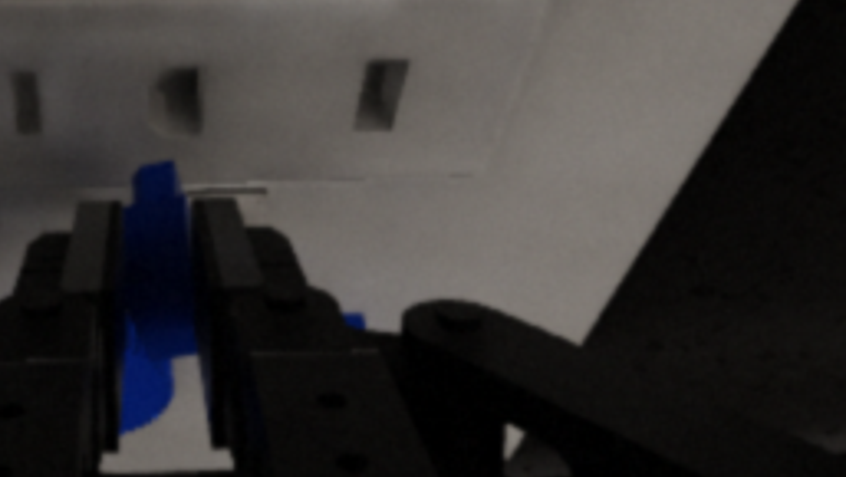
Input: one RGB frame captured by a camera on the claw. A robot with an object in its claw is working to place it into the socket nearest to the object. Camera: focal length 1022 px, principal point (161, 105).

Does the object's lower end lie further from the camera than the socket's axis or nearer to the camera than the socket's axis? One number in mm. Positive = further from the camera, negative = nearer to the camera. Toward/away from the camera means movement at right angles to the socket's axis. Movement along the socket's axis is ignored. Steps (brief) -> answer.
Leading end at (163, 195), socket at (176, 104)
Gap along the axis ≈ 14.9 mm
Pushed straight in, it lands at (159, 131)
Its miss has a component of 26.4 px further from the camera
Scale that way ≈ 3.58 px/mm
Offset = 26.4 / 3.58 = 7.4 mm
Answer: 7.4
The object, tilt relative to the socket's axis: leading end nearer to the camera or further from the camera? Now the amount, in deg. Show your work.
If it were straight, the object would be seen about 53° from end-on
It's seen about 48° from end-on
Its tail end leans 53 - 48 = 5° nearer to the camera, so its leading end points further from the camera
Answer: 5 degrees further
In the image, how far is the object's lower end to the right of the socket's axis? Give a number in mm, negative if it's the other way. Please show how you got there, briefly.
Leading end at (163, 195), socket at (176, 104)
Gap along the axis ≈ 14.9 mm
Pushed straight in, it lands at (159, 131)
Its miss has a component of 18.5 px to the left
Scale that way ≈ 5.42 px/mm
Offset = 18.5 / 5.42 = 3.4 mm
Answer: -3.4
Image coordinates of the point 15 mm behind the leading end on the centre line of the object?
(166, 261)
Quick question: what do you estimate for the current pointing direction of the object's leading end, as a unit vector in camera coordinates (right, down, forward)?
[-0.04, -0.68, 0.74]
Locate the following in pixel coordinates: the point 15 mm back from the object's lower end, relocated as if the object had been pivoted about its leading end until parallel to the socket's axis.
(166, 266)
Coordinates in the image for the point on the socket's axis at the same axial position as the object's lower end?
(181, 168)
